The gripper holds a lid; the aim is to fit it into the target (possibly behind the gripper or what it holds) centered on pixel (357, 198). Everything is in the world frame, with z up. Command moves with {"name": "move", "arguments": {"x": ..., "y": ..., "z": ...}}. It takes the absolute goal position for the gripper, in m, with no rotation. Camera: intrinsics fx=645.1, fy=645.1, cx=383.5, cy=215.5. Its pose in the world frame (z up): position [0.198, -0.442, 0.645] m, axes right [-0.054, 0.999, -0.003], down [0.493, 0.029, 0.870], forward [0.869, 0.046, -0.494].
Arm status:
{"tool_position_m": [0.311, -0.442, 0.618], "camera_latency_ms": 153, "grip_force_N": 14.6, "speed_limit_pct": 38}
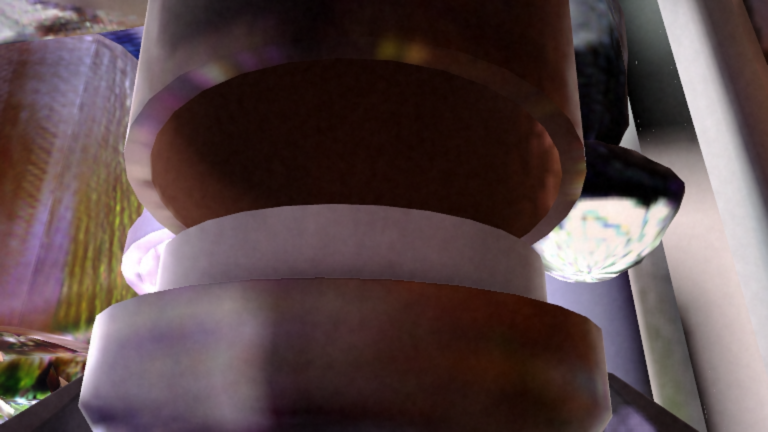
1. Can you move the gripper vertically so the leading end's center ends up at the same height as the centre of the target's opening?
{"name": "move", "arguments": {"x": 0.311, "y": -0.442, "z": 0.605}}

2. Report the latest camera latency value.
153 ms
